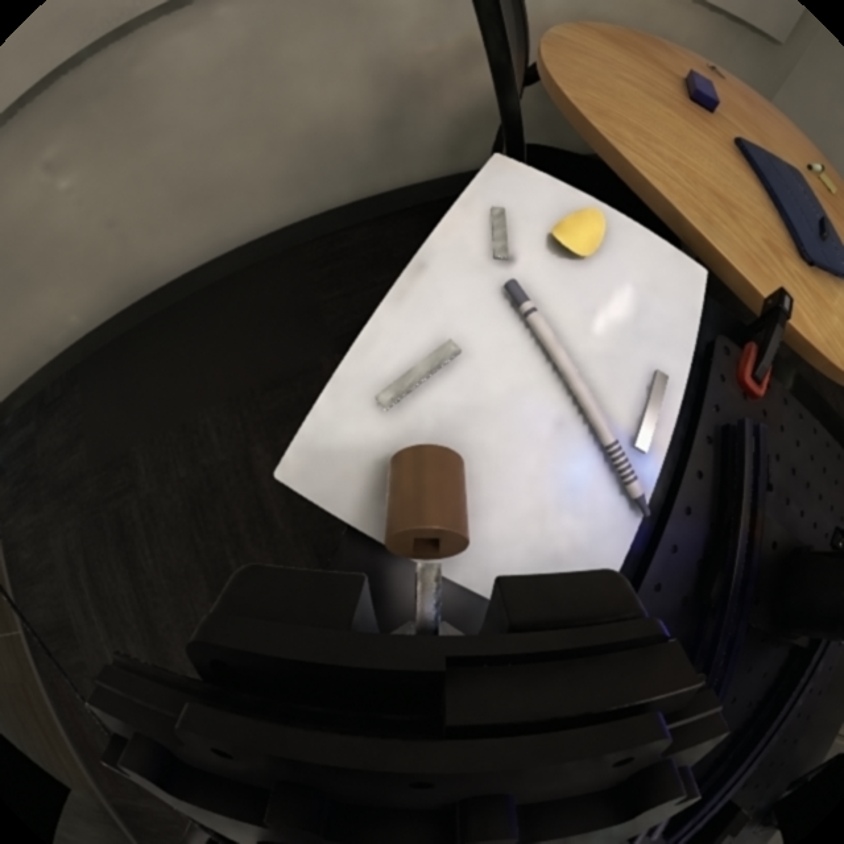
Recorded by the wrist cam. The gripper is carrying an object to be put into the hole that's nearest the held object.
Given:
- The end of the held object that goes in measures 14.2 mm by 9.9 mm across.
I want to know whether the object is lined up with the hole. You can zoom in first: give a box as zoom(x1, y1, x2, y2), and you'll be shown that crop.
zoom(350, 520, 500, 670)
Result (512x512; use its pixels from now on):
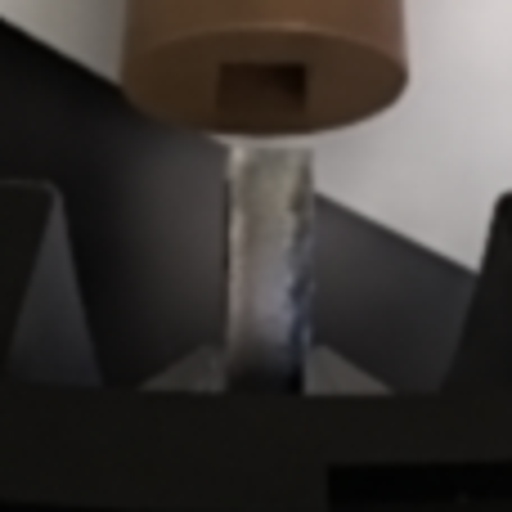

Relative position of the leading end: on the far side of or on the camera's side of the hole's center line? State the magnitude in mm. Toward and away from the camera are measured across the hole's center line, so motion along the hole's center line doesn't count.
2 mm to the camera's side

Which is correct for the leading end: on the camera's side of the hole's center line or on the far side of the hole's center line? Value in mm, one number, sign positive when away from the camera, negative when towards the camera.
-2
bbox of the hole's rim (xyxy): [215, 62, 316, 111]
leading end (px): [268, 149]
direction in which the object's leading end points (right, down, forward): [0.02, -0.91, 0.41]
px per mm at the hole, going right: 7.8
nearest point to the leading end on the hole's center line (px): [263, 154]

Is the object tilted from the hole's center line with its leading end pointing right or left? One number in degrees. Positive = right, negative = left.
1
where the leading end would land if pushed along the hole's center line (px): [268, 83]
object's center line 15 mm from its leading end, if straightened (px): [268, 264]
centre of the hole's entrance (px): [263, 88]

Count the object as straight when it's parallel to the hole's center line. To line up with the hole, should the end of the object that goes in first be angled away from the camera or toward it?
away

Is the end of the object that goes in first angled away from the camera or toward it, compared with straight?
toward

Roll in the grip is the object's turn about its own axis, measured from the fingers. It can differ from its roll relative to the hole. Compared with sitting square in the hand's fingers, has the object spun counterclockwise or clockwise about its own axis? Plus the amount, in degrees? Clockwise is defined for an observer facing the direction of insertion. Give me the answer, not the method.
3° clockwise
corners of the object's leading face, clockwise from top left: [230, 145], [313, 146], [304, 153], [227, 152]

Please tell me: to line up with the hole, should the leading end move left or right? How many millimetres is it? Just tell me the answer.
1 mm left
